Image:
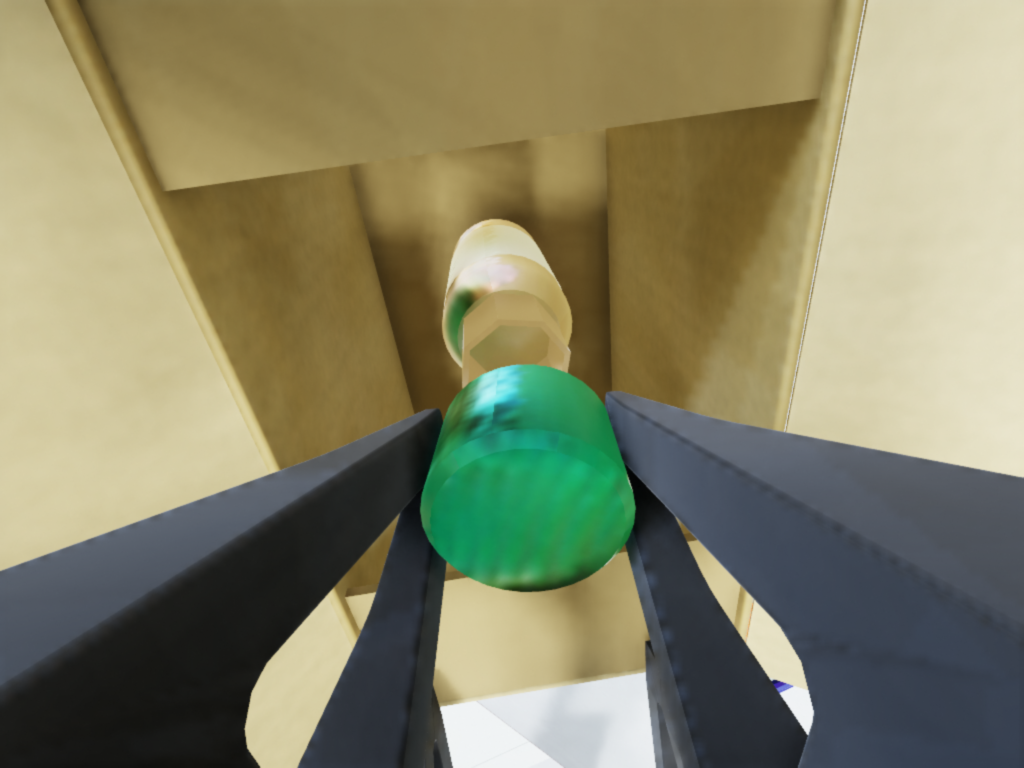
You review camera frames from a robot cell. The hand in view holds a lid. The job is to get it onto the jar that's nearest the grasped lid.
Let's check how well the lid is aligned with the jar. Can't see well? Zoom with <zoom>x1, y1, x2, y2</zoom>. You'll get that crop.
<zoom>320, 230, 670, 580</zoom>
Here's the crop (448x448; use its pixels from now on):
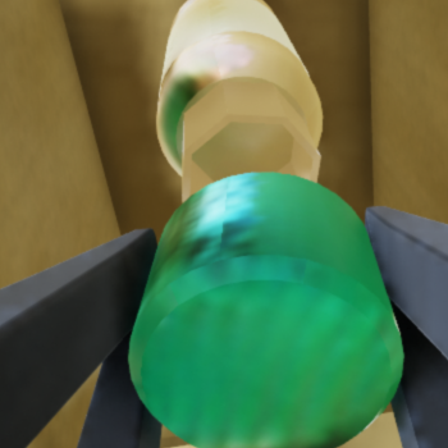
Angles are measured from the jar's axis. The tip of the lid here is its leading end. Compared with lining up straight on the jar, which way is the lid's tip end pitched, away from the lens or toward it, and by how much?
Away from the lens, 2°
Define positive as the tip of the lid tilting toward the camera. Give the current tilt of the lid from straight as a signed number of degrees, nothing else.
-2
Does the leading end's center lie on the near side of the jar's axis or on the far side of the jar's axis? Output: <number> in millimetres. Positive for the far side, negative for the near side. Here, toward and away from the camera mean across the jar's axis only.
1.7
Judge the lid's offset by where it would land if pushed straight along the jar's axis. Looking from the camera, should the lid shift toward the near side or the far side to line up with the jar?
Near side
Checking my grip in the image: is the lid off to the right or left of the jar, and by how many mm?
Left, 0.8 mm
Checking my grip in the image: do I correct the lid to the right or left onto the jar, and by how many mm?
Right, 0.8 mm
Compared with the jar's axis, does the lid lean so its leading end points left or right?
Right
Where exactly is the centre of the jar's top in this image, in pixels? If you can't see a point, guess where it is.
(250, 179)
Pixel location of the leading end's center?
(265, 268)
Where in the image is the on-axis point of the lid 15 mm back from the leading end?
(267, 334)
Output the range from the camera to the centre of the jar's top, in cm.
11.0 cm
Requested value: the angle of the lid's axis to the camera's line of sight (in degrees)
34
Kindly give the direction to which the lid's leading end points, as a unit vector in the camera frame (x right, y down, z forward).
[0.01, -0.45, 0.89]
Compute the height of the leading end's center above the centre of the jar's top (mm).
25.8
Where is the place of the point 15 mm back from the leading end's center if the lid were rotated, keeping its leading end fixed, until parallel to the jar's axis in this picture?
(279, 336)
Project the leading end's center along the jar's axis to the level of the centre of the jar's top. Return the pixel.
(248, 188)
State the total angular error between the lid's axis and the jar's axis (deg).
6
